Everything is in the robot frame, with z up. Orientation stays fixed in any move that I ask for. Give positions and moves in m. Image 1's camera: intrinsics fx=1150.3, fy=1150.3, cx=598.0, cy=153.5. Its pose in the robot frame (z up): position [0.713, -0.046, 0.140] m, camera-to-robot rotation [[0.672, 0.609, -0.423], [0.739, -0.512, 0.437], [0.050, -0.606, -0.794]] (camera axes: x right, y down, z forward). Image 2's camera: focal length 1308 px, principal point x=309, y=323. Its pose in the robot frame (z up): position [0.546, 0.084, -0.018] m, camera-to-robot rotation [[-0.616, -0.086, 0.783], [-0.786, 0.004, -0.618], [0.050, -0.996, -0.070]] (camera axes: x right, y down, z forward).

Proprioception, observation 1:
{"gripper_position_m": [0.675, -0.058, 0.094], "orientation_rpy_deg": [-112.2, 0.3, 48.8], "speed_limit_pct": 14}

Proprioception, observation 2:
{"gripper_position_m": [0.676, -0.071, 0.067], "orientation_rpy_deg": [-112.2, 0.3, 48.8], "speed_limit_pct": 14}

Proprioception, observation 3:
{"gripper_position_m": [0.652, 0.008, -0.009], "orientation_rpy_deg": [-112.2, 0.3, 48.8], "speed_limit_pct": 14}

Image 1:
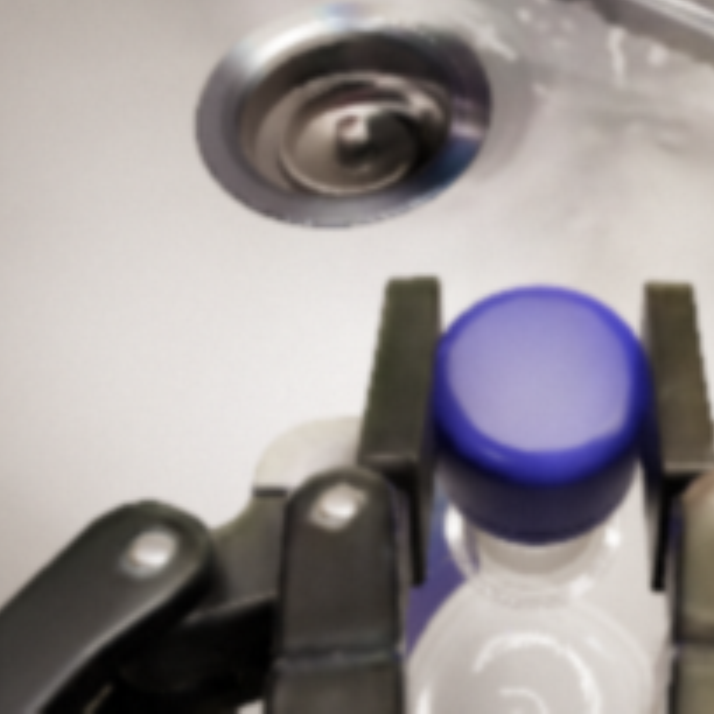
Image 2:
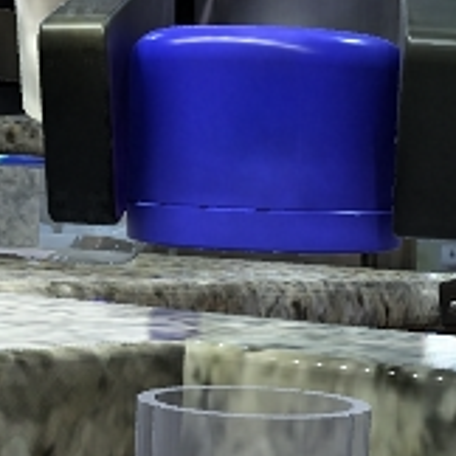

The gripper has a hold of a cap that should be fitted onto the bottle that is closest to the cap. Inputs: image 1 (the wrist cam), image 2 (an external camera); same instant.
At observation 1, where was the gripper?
[0.675, -0.058, 0.094]

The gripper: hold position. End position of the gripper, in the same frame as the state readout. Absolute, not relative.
[0.652, 0.008, -0.009]
